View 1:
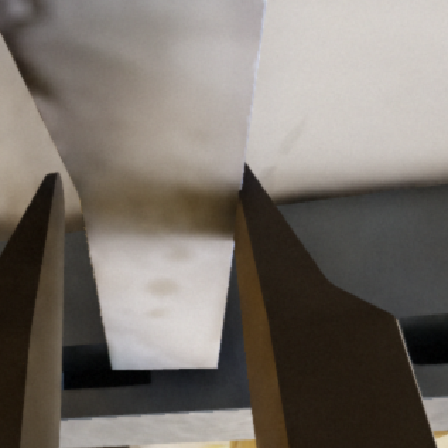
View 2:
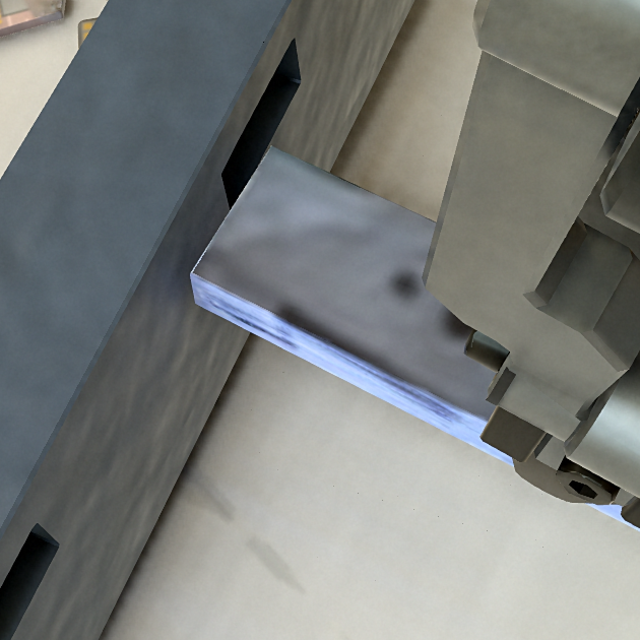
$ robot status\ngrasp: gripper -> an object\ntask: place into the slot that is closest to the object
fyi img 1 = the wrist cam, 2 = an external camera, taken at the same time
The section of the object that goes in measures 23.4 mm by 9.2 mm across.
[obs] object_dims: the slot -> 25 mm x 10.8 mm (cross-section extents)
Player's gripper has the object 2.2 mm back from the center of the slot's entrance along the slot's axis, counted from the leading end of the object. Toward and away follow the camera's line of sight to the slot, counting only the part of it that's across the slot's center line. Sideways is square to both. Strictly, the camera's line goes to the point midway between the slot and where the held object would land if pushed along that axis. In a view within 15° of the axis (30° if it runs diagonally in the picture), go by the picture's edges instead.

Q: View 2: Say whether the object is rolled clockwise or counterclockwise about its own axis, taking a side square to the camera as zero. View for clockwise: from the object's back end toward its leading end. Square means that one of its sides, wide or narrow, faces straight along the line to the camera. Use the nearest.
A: clockwise
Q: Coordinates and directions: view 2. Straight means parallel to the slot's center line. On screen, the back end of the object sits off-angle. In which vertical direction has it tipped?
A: Down
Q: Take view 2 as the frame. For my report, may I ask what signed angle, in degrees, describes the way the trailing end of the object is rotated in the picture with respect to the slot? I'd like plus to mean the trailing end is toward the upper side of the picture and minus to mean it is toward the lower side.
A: -6°
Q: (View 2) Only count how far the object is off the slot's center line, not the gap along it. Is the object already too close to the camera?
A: Yes
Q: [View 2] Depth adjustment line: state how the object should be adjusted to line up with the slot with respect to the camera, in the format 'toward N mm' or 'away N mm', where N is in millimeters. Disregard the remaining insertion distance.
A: away 6.9 mm
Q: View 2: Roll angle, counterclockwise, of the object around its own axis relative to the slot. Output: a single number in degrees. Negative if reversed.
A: -1
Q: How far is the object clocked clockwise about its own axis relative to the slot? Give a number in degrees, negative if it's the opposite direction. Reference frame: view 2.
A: 1
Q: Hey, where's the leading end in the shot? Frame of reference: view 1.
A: (162,351)
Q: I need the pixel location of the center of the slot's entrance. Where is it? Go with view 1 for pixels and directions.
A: (95,365)
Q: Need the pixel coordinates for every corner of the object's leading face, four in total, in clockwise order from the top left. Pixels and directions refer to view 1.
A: (111,334), (214,332), (217,369), (110,371)
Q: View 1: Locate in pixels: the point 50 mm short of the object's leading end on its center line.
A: (148,209)
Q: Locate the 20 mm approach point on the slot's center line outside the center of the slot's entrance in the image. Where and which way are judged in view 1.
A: (72,329)
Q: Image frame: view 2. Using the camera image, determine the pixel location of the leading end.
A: (231,222)
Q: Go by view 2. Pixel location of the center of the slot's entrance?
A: (263,125)
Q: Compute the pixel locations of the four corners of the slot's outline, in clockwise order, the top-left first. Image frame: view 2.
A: (295,33), (301,82), (231,216), (220,173)
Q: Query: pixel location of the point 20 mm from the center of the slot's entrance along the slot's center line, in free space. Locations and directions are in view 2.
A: (395,164)
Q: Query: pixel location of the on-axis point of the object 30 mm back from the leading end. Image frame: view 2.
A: (428,313)
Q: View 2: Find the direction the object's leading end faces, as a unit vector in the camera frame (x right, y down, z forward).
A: [-0.86, -0.43, 0.28]
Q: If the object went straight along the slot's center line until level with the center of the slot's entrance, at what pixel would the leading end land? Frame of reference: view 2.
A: (217,218)
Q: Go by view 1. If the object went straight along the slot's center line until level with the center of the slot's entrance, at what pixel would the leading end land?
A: (164,355)
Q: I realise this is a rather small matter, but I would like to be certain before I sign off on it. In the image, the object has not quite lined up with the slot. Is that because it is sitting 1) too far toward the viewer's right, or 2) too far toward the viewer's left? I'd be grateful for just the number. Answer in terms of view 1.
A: 1
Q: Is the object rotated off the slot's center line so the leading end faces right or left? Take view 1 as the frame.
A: left
